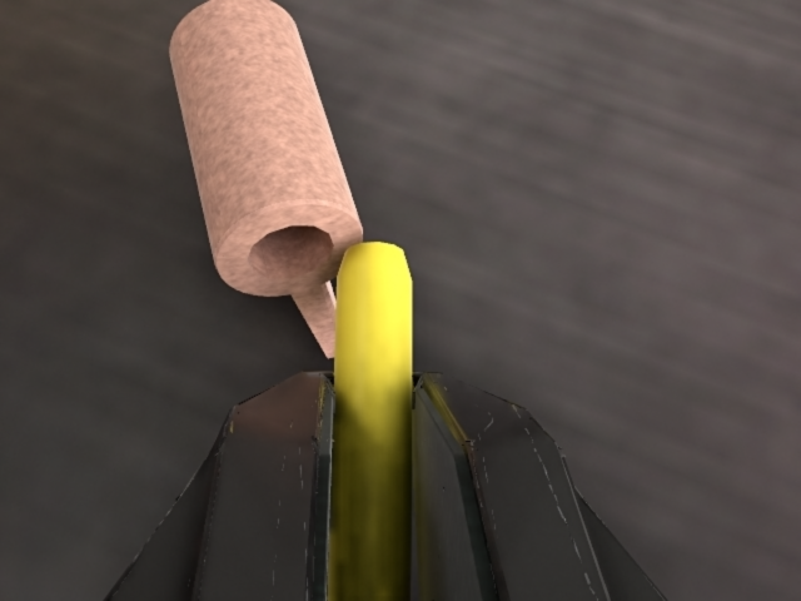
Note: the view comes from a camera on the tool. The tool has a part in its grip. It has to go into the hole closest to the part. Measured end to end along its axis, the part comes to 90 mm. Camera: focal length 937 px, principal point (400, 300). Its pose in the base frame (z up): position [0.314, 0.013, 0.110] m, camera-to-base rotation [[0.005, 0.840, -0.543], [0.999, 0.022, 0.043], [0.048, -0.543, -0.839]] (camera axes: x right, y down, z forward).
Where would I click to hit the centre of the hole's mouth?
(291, 253)
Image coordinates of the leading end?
(374, 253)
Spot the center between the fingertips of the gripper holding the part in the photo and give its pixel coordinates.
(371, 389)
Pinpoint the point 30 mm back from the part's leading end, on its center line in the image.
(371, 527)
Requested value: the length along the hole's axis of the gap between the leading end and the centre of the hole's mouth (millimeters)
1.3 mm
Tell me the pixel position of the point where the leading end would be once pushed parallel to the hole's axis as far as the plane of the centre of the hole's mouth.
(371, 244)
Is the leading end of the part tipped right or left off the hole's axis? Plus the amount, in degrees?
right, 17 degrees
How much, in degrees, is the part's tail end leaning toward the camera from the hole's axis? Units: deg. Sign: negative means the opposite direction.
-11
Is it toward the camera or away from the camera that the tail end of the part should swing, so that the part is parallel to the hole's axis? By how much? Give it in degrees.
toward, 11 degrees
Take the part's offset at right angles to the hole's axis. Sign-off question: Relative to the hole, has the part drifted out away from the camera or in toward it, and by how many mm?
Out away from the camera, 2.8 mm
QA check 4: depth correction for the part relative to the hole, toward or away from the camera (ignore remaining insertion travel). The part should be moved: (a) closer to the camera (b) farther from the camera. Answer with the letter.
a
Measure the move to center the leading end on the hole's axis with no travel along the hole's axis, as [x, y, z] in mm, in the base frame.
[2.5, -8.9, 1.4]
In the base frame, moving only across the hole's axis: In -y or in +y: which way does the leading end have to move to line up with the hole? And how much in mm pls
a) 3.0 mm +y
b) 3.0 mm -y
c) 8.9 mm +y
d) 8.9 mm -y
d
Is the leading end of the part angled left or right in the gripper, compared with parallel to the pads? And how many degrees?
0 degrees
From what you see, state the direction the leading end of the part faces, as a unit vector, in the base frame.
[-0.98, 0.00, 0.22]
